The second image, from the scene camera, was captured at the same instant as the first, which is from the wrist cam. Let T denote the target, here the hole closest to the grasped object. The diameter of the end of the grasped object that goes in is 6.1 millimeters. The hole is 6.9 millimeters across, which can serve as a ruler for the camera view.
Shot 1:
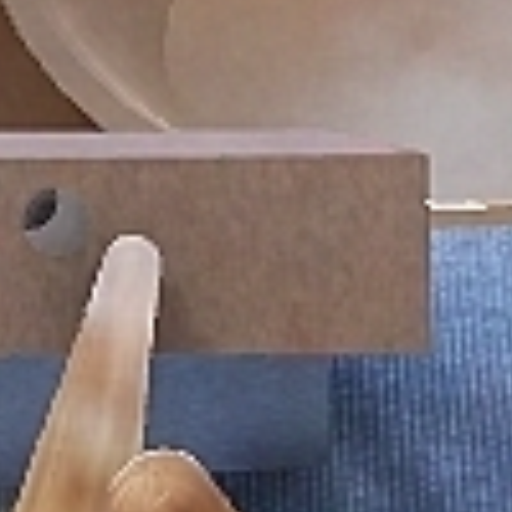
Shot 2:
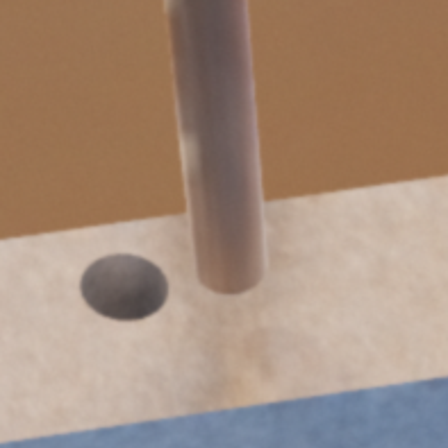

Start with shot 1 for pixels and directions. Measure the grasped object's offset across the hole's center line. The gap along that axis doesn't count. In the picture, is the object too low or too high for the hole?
It's too low in the picture.
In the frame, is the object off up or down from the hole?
down
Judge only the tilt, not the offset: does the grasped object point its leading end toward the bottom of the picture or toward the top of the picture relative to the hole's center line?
Up
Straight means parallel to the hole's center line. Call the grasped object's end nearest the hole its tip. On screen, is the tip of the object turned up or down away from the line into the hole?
up
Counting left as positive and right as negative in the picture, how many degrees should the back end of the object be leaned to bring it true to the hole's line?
-9°
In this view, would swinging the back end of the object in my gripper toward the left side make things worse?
Yes
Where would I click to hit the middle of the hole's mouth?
x=56, y=221
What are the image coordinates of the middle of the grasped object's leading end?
x=132, y=262
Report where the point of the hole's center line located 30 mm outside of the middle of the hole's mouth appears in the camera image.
x=85, y=243
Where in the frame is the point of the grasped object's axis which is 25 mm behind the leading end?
x=123, y=303
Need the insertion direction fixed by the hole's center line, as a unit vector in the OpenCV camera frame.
[-0.03, 0.11, 0.99]
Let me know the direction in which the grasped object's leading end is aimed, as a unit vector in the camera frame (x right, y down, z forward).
[0.12, 0.03, 0.99]
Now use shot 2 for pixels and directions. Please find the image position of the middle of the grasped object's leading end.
x=231, y=273
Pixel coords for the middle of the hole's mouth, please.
x=124, y=287
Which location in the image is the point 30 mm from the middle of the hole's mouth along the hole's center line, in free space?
x=150, y=30
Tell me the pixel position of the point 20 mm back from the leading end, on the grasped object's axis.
x=217, y=124
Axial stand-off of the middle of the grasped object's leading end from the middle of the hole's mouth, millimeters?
4.4 mm
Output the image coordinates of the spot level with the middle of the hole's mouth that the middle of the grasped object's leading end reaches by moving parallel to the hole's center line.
x=227, y=310
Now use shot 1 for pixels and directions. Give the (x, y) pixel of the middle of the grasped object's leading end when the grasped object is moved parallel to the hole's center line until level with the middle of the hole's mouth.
x=127, y=258
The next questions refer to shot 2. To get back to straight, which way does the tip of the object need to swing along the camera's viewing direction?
Toward the camera
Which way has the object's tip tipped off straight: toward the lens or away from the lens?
Away from the lens, by 7°.
